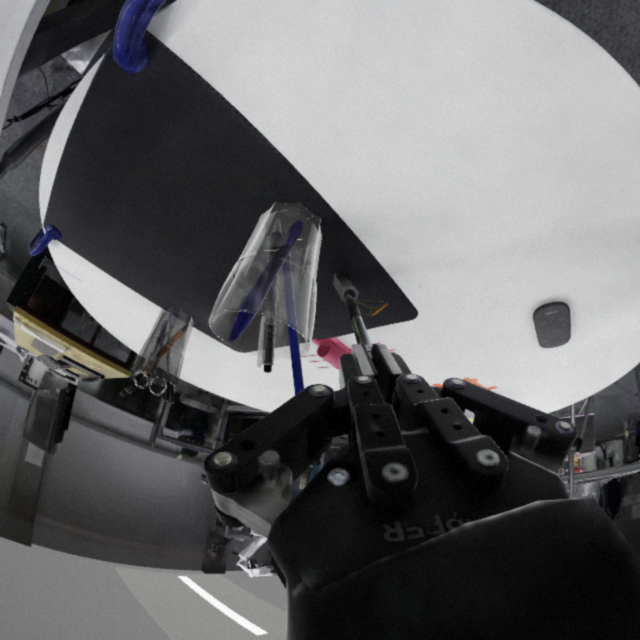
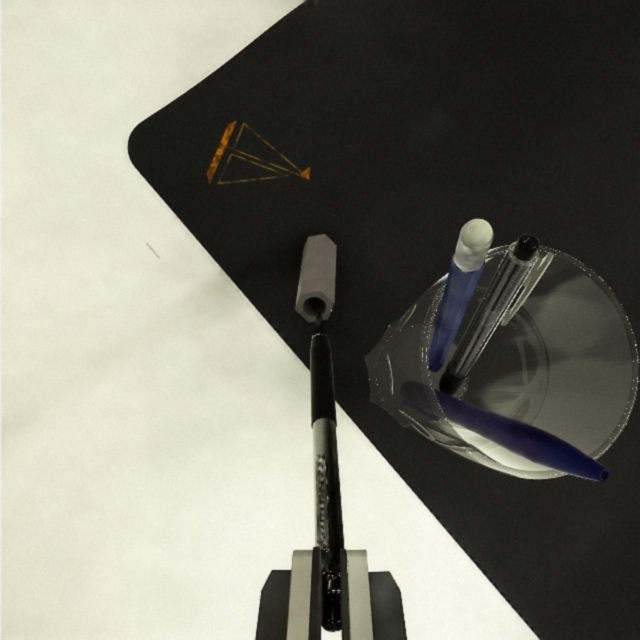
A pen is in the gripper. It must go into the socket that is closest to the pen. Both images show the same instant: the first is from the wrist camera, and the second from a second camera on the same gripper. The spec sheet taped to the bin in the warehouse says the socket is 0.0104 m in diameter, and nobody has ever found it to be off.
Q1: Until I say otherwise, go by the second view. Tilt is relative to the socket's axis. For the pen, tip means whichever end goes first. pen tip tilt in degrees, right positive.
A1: -4

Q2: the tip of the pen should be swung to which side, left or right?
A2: right

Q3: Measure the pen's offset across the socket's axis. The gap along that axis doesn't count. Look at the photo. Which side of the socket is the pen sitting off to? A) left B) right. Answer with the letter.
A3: B
